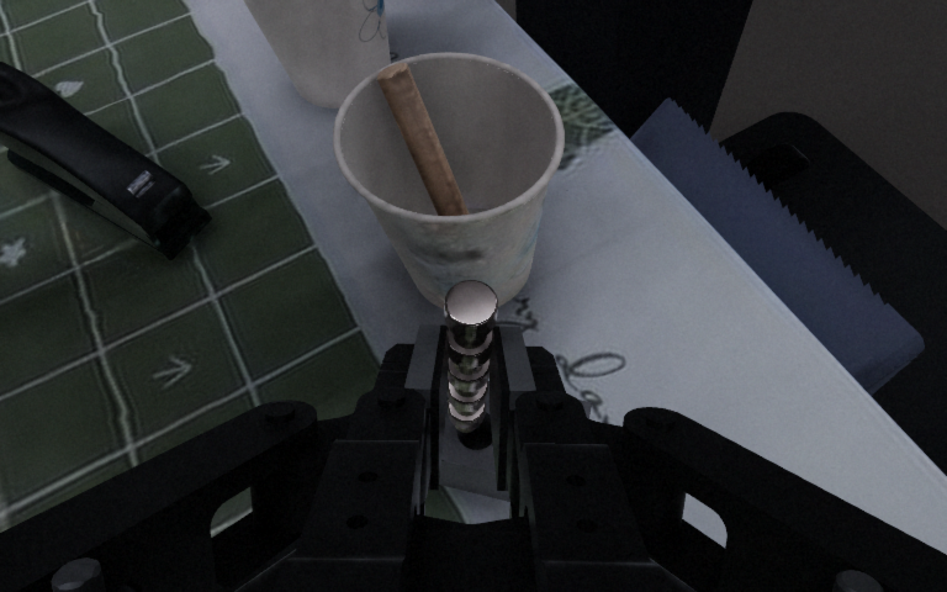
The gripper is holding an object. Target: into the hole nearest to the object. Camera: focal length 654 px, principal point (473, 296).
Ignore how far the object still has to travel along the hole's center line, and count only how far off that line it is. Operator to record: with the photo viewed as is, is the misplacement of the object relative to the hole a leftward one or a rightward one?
Leftward
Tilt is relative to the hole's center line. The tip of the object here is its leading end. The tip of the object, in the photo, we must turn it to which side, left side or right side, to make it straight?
right
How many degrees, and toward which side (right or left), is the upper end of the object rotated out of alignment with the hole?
5° to the right
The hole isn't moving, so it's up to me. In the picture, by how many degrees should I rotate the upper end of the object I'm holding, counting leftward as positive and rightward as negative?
5°
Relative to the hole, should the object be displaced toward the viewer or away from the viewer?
Toward the viewer
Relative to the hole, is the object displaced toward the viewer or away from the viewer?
Away from the viewer
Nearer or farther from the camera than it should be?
farther
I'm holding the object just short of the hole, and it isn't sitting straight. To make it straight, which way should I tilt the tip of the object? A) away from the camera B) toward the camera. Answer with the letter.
B
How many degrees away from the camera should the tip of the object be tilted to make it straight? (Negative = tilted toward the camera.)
-2°
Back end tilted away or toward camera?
toward
